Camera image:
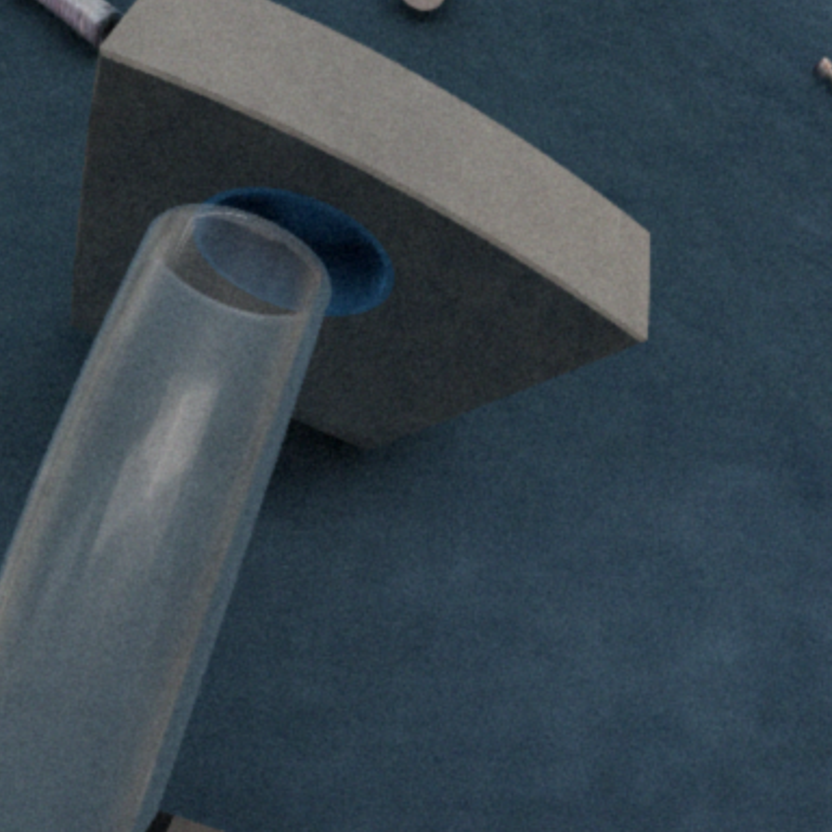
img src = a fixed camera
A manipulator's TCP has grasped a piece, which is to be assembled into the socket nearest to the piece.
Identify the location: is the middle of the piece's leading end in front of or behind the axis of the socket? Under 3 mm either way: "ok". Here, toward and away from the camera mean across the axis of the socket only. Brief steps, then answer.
Leading end at (238, 265), socket at (290, 258)
Gap along the axis ≈ 8.8 mm
Pushed straight in, it lands at (263, 205)
Its miss has a component of 39.9 px toward the viewer
Scale that way ≈ 4.59 px/mm
Offset = 39.9 / 4.59 = 8.7 mm
=> In front

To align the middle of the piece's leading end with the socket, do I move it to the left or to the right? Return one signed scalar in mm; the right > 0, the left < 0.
5.4

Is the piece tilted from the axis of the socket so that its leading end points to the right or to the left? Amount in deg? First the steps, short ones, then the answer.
Leading end at (238, 265)
50 mm back along its center line: (66, 726)
If it were straight, that would be at (68, 727)
The difference has a component of 2.6 px to the left
At about 10.74 px/mm, that's 2.6 / 10.74 = 0.2 mm
Its tail end leans asin(0.2 / 50) = 0° that way
=> 0°

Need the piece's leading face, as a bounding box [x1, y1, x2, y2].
[148, 201, 333, 318]

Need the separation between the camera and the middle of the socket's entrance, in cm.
8.3 cm

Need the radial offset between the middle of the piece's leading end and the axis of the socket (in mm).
10.2 mm
